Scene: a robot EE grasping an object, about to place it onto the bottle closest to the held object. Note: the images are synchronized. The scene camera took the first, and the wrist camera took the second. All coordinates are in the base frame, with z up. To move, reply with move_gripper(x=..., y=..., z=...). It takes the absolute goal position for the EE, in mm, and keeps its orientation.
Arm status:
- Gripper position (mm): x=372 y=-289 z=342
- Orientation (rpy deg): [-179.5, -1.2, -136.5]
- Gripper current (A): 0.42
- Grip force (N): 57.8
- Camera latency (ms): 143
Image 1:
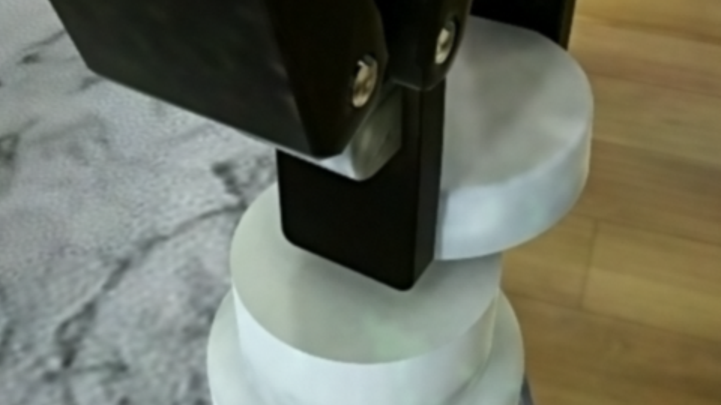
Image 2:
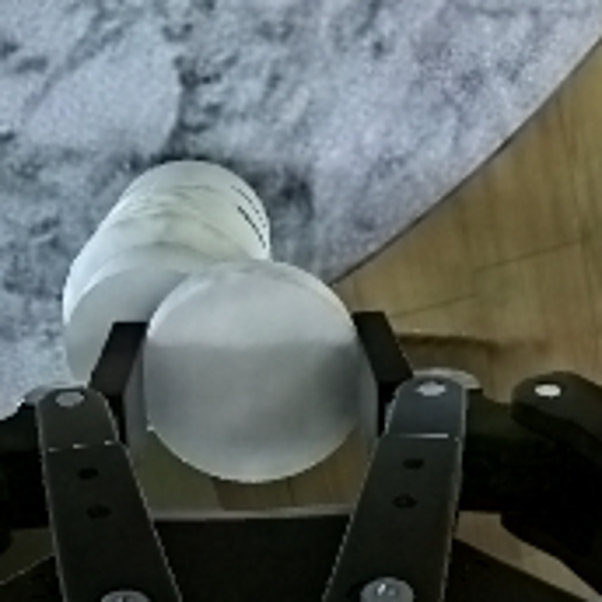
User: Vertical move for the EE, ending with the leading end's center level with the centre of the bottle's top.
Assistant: move_gripper(x=372, y=-289, z=339)

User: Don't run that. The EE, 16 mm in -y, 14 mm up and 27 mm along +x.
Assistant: move_gripper(x=399, y=-305, z=356)
